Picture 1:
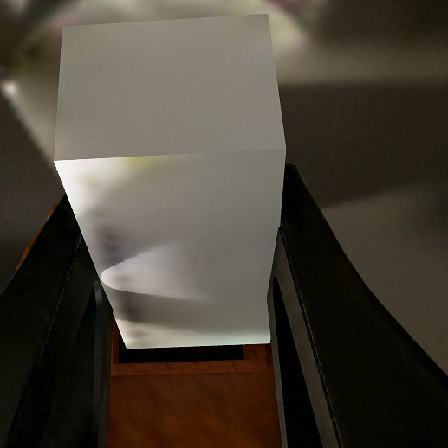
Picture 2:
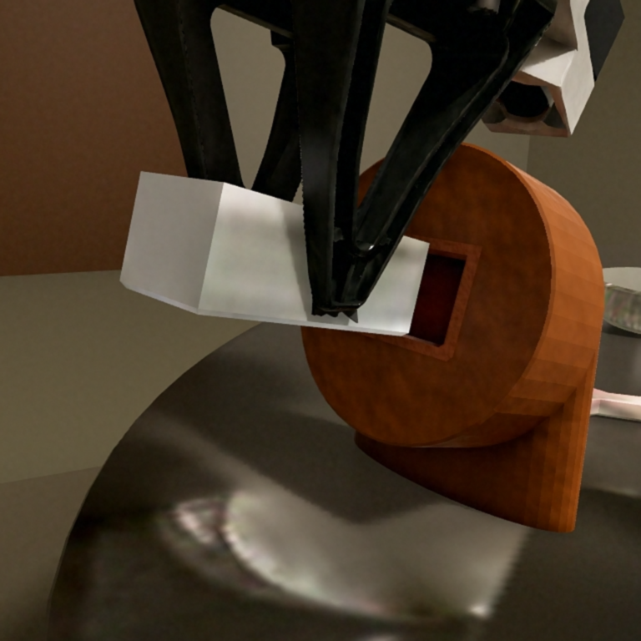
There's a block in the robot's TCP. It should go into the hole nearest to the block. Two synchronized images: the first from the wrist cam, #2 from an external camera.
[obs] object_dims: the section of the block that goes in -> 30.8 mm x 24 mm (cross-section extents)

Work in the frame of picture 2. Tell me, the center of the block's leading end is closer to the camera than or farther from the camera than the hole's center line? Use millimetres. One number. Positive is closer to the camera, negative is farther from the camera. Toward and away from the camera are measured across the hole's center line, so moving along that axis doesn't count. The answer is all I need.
-3.6
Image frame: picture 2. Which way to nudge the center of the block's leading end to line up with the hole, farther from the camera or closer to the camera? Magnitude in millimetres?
3.6 mm closer
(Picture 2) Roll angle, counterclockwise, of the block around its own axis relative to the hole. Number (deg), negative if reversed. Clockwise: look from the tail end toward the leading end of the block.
0.0
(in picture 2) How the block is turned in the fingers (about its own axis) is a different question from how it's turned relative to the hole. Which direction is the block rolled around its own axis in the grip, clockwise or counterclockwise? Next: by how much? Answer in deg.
0.8 deg counterclockwise
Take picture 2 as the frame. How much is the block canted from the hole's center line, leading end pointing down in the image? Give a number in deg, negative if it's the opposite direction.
-2.8
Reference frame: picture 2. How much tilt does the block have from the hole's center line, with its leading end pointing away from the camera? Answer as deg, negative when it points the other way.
1.0
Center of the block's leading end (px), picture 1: (195, 294)
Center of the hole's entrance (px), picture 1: (179, 311)
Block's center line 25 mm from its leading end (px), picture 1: (194, 238)
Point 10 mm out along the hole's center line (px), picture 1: (178, 295)
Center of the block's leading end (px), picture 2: (373, 279)
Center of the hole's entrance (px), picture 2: (407, 290)
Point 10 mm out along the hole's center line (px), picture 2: (384, 284)
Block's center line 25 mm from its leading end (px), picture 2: (306, 266)
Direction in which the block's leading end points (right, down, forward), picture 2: [0.69, 0.08, 0.72]
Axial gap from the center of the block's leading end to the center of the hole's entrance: 10.7 mm
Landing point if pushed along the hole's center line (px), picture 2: (397, 286)
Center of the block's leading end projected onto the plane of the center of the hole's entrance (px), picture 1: (194, 312)
